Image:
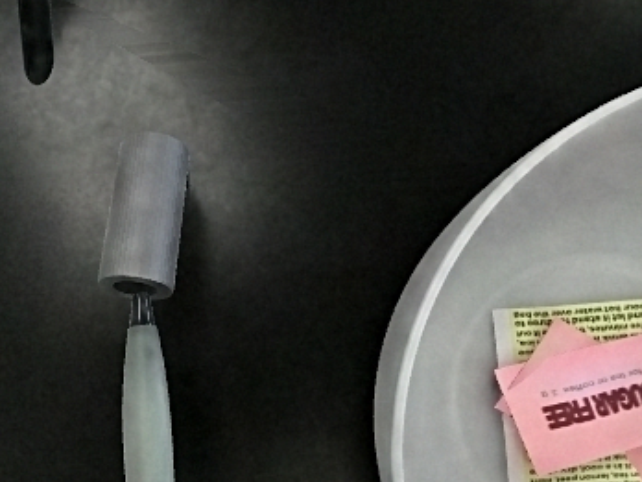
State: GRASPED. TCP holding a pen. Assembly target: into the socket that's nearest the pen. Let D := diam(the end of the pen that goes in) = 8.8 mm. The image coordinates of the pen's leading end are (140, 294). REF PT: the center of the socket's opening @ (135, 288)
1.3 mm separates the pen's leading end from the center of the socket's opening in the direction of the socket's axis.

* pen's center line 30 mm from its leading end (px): (146, 423)
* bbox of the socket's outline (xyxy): [112, 281, 157, 295]
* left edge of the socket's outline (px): (112, 285)
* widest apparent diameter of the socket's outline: 45 px
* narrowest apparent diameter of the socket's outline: 13 px
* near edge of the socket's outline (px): (136, 281)
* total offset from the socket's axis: 1.6 mm
